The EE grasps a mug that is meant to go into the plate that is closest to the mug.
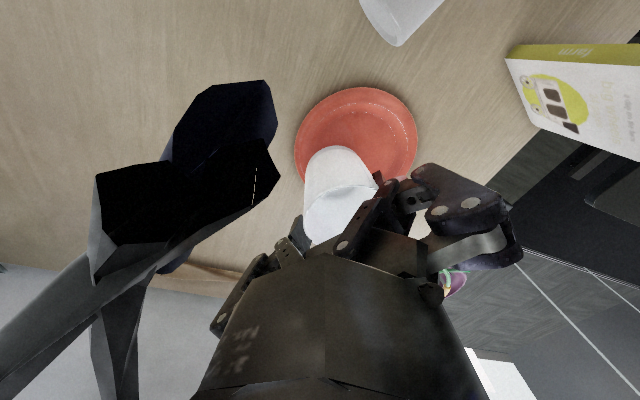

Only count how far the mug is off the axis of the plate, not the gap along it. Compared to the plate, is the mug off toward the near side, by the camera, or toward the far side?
Toward the far side, 6.4 mm.
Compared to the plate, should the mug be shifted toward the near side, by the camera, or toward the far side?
Toward the near side, 6.4 mm.
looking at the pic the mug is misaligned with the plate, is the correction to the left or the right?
to the right
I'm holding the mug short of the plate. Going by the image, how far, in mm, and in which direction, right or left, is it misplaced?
28.5 mm, left
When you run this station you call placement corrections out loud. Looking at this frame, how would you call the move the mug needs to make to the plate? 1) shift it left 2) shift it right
2
